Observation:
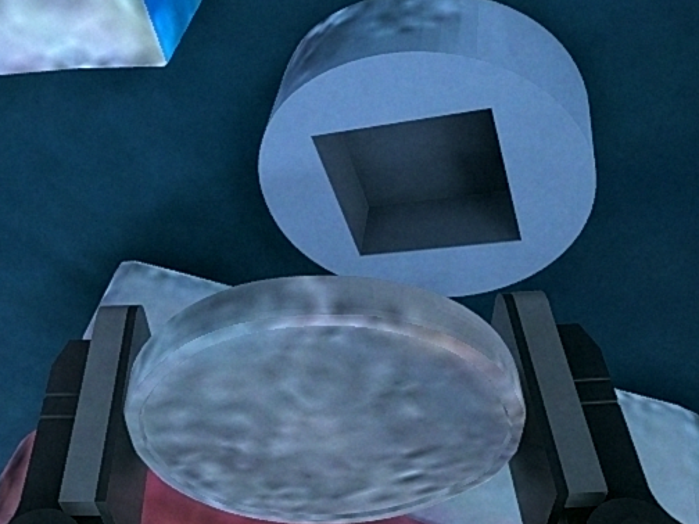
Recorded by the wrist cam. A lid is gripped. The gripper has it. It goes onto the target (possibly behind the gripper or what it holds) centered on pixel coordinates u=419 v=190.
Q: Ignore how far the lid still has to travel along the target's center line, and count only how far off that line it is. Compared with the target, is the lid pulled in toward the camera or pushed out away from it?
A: Pushed out

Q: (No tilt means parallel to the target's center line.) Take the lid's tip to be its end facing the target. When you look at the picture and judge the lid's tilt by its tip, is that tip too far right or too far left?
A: The tip is too far left.

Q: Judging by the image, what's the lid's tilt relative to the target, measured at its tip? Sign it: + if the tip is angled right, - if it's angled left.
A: -11°

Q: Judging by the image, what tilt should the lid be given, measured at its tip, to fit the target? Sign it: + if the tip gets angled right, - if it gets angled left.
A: 11°

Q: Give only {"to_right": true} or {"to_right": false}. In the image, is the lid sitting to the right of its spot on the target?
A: {"to_right": false}

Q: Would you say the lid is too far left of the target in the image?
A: Yes

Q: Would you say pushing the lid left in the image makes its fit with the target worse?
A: Yes
